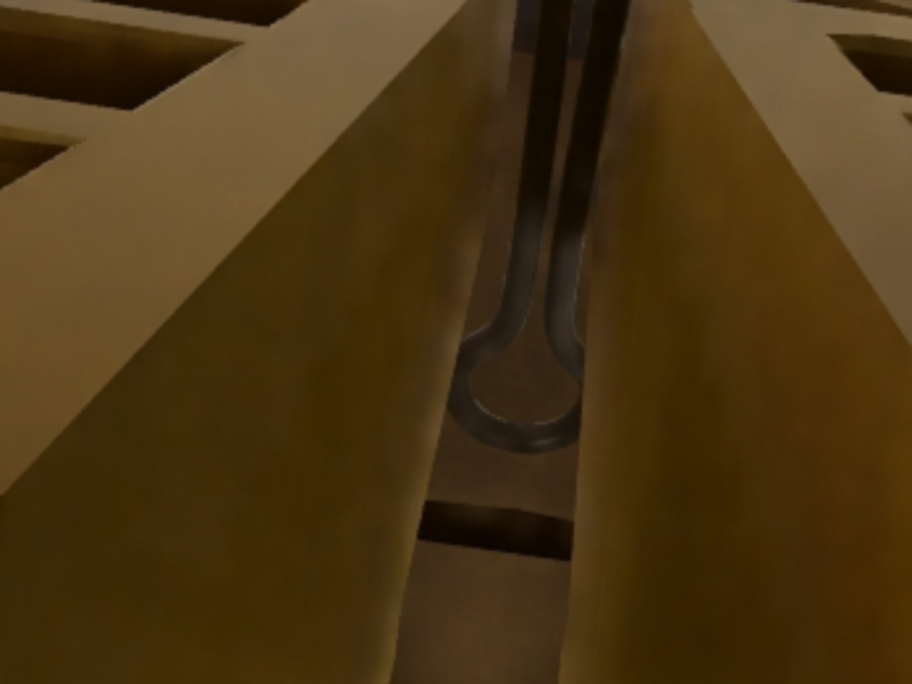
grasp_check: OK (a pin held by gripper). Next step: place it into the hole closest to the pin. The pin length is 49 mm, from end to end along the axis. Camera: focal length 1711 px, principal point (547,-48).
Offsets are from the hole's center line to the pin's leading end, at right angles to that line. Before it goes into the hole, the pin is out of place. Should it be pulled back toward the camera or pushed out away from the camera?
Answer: Pushed out
